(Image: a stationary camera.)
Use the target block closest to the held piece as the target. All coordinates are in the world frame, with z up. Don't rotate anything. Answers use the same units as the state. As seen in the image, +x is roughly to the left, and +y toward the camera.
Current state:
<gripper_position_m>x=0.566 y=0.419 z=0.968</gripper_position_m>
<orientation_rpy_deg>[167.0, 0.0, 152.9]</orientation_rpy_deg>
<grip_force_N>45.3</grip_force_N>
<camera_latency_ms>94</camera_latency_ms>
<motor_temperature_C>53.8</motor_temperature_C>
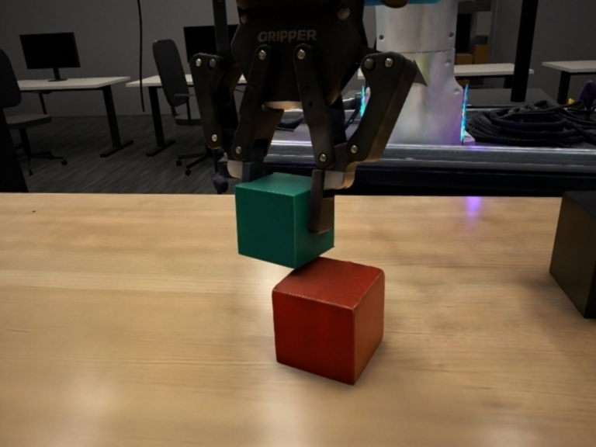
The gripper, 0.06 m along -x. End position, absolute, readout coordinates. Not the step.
x=0.506 y=0.419 z=0.968
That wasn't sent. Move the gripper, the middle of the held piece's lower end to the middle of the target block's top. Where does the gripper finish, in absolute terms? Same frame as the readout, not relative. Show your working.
Now at x=0.566 y=0.419 z=0.968
Move by x=-0.026 y=0.032 z=-0.003
x: 0.566 - 0.026 = 0.540
y: 0.419 + 0.032 = 0.451
z: 0.968 - 0.003 = 0.965
So: x=0.540 y=0.451 z=0.965
